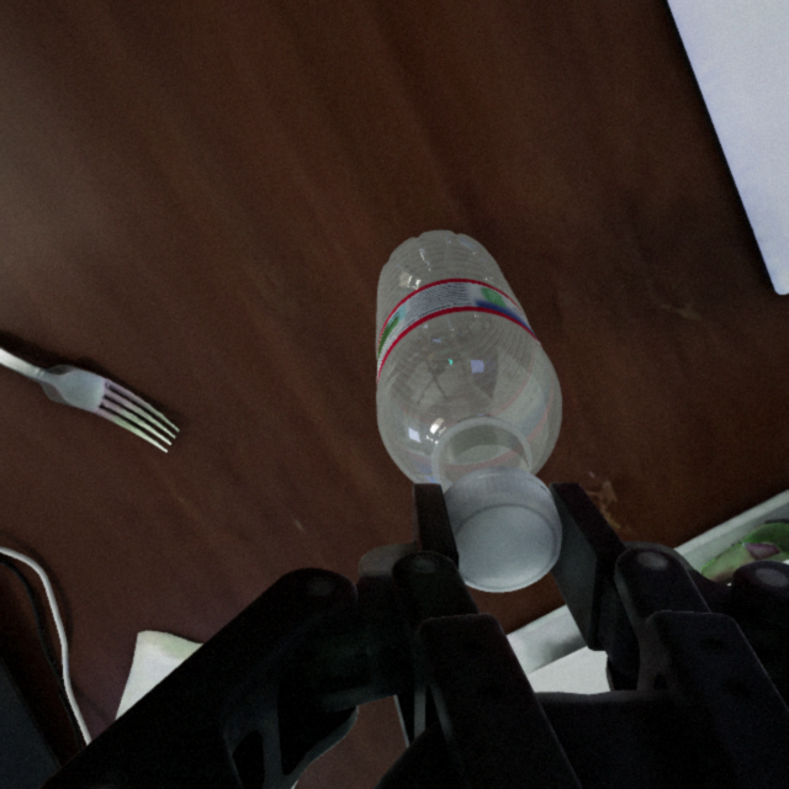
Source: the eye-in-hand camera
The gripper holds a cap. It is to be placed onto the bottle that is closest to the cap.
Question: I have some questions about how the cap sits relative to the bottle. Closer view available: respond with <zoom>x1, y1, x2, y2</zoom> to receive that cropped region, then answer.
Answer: <zoom>380, 320, 690, 630</zoom>
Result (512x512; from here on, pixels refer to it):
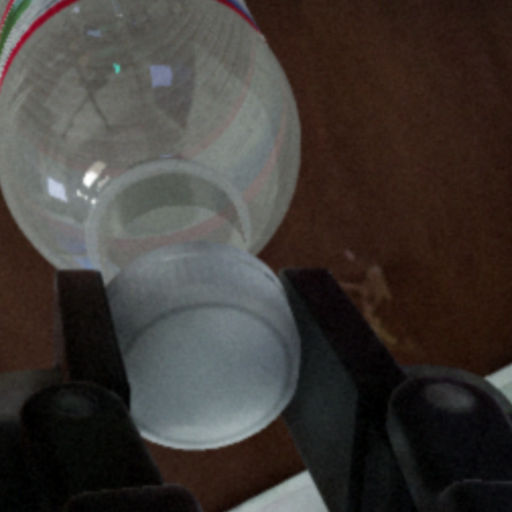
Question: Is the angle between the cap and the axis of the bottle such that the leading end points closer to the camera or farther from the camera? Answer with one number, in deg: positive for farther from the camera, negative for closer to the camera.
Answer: -1
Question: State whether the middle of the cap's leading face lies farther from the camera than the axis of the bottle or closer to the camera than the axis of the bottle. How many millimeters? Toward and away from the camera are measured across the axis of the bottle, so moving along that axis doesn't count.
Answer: closer, 8 mm
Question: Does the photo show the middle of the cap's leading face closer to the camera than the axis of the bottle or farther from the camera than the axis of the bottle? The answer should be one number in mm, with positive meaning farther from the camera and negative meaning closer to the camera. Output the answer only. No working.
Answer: -8
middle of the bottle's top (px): (176, 268)
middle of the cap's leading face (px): (190, 324)
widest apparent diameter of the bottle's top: 146 px
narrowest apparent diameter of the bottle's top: 123 px
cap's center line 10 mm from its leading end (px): (201, 367)
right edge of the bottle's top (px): (248, 251)
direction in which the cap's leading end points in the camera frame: [-0.03, -0.44, 0.90]
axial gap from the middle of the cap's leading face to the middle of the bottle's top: 27 mm
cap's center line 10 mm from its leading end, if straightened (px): (200, 366)
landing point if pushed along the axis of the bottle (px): (166, 228)
